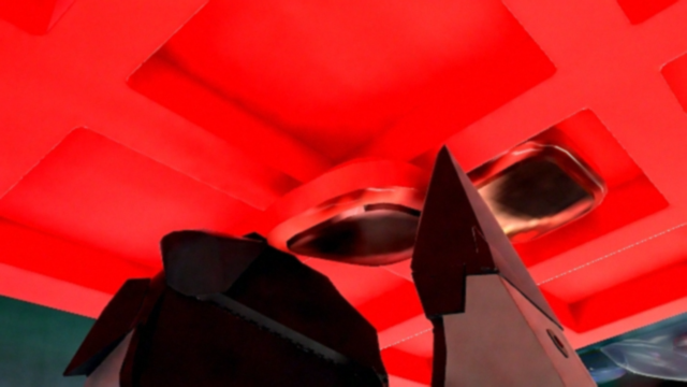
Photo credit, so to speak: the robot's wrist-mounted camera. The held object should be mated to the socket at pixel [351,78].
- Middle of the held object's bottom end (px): (371, 197)
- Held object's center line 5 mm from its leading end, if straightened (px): (374, 217)
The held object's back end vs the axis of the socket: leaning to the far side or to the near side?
Far side
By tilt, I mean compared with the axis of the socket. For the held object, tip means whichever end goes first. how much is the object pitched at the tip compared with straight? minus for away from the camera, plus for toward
+13.3°
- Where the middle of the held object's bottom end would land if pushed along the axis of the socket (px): (367, 173)
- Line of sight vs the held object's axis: 67.7 degrees
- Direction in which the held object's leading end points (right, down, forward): [-0.14, -0.91, 0.39]
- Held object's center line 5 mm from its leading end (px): (375, 220)
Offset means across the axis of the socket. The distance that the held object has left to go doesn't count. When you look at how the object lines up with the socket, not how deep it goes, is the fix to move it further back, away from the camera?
No
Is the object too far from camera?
Yes
